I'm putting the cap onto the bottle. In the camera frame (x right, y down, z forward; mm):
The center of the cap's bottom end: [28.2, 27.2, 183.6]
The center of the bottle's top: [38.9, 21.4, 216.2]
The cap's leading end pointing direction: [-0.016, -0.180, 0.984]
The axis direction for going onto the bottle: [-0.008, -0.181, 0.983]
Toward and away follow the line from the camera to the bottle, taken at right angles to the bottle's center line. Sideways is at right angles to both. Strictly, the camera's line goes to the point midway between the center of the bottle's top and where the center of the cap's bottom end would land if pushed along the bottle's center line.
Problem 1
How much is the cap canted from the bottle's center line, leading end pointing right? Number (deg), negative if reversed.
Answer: 0
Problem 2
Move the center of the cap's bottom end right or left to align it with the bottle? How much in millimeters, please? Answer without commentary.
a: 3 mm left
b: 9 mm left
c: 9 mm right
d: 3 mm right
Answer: c
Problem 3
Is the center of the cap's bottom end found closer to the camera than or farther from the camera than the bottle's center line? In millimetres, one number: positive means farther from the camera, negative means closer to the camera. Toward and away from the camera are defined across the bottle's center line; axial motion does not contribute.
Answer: -6
